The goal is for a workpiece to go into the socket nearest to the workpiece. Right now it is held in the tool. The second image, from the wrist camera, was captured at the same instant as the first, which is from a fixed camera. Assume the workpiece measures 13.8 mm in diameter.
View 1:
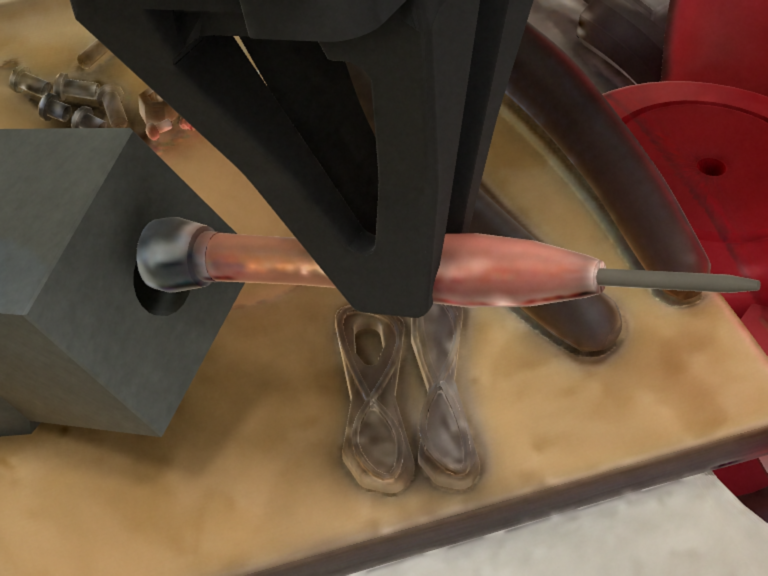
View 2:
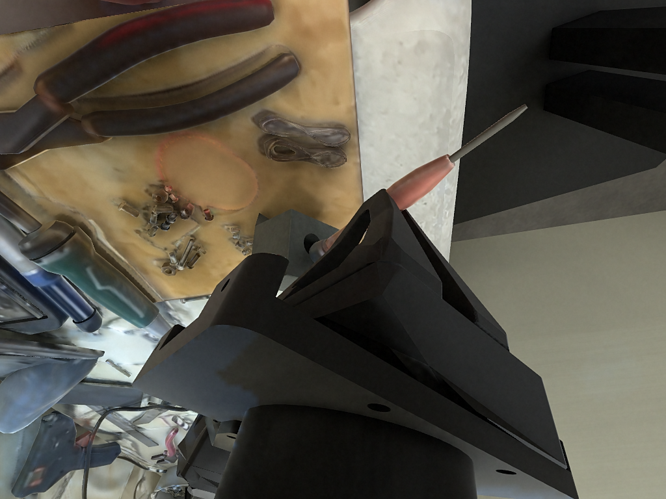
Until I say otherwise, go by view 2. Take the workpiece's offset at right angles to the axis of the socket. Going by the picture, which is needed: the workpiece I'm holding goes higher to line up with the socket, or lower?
higher

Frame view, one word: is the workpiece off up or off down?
down

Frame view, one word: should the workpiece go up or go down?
up

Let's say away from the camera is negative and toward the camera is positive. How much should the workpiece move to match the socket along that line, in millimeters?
-4 mm

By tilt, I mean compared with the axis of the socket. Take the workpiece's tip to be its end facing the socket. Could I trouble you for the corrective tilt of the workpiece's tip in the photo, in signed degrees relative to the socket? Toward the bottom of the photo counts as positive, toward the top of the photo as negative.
-13.9°

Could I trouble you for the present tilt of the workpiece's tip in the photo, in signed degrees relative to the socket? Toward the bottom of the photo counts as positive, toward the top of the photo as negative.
+13.9°
